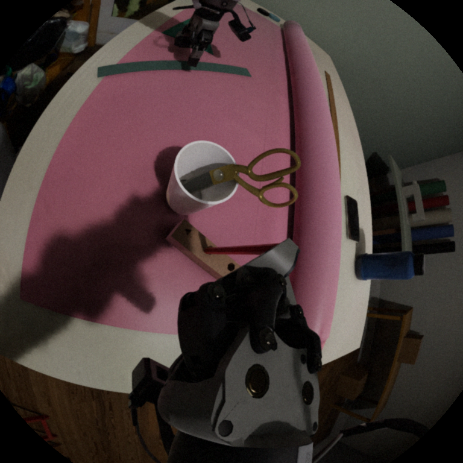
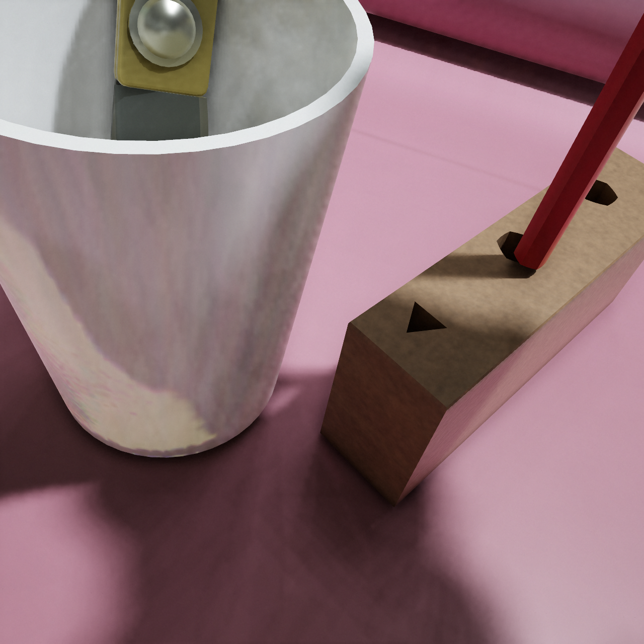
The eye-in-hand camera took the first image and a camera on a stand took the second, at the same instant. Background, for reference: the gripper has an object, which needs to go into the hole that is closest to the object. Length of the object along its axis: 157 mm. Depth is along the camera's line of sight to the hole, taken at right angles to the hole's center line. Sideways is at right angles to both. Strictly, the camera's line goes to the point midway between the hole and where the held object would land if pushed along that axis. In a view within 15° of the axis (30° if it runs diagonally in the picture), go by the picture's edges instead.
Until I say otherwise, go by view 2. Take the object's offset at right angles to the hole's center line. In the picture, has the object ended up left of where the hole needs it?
No
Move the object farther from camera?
Yes
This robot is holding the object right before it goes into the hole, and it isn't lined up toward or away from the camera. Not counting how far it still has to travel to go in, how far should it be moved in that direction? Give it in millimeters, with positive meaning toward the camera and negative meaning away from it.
-5.9 mm
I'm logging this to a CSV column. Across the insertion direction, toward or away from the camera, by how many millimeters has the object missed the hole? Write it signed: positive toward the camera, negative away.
5.9
